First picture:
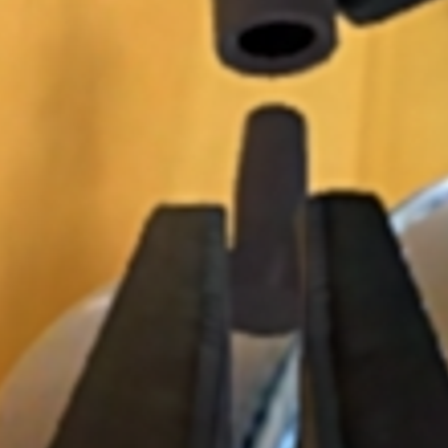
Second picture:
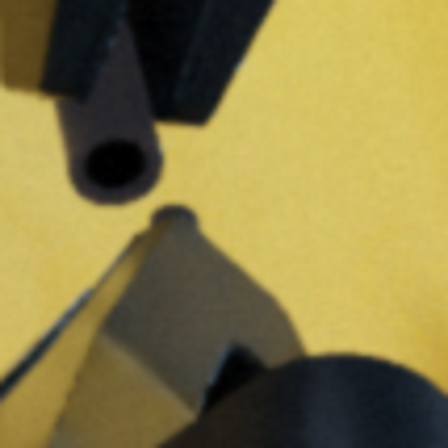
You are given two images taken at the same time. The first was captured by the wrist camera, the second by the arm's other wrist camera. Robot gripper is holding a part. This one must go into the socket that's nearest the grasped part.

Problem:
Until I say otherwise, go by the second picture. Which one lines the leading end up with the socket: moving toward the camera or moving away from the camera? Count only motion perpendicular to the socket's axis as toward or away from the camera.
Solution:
toward
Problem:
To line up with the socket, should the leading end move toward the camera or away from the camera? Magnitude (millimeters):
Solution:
toward, 6.1 mm
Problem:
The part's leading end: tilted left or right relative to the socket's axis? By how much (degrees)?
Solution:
right, 10 degrees
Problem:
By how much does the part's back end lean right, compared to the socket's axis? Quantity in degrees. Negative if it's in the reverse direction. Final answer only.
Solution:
-10
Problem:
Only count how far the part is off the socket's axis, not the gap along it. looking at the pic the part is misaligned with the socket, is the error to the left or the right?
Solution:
to the right
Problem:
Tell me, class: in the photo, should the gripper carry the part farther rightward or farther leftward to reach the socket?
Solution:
It should carry it farther leftward.
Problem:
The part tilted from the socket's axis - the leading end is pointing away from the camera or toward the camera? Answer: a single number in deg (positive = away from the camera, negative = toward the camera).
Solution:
4
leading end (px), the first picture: (275, 123)
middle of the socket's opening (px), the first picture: (277, 45)
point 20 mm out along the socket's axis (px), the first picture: (297, 315)
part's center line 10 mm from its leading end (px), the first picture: (268, 237)
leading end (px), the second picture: (174, 224)
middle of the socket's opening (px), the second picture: (116, 168)
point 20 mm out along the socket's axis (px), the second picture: (145, 322)
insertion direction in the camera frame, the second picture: [-0.14, -0.54, 0.83]
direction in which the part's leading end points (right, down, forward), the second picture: [0.04, -0.52, 0.86]
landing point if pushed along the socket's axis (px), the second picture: (171, 210)
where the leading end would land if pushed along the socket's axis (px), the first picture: (274, 101)
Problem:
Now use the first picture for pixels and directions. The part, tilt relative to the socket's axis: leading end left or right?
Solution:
right
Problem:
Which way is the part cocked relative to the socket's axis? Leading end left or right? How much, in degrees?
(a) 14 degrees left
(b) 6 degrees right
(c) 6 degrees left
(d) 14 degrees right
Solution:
b
